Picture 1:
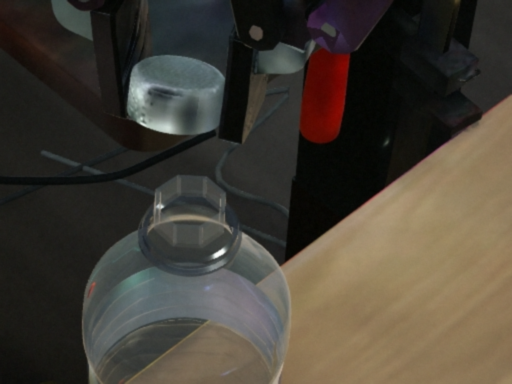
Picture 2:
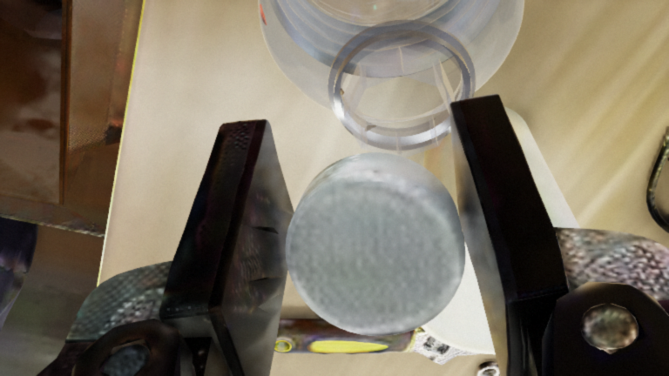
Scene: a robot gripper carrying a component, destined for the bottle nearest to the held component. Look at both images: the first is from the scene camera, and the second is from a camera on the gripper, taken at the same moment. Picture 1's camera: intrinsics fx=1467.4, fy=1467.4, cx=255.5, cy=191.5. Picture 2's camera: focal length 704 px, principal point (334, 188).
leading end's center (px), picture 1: (174, 112)
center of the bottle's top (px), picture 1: (190, 201)
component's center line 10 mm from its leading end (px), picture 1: (178, 78)
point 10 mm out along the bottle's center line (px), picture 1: (190, 177)
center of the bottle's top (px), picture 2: (400, 116)
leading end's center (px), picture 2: (377, 231)
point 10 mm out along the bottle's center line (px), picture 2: (404, 150)
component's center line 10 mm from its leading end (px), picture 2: (376, 261)
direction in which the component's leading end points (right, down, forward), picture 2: [0.07, -0.37, 0.93]
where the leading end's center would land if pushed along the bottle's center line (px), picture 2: (370, 110)
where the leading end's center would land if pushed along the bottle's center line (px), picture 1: (174, 191)
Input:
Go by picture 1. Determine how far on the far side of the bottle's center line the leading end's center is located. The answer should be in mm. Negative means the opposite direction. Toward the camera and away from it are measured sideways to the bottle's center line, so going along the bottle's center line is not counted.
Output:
4.0
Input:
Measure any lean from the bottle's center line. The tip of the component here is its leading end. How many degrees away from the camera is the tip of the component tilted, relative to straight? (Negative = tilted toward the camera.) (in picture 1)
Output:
-21°
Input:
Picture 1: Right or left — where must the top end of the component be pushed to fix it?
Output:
It must be pushed to the left.
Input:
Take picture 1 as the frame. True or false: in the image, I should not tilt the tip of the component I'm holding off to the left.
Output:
True
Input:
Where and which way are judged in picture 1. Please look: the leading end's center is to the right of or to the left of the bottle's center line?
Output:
left
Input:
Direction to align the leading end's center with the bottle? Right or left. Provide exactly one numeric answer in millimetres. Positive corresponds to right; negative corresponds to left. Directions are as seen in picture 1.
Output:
4.4
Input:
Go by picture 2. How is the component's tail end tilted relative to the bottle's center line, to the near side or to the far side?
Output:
near side
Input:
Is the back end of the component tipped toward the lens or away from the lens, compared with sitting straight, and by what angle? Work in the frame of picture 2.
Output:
Toward the lens, 22°
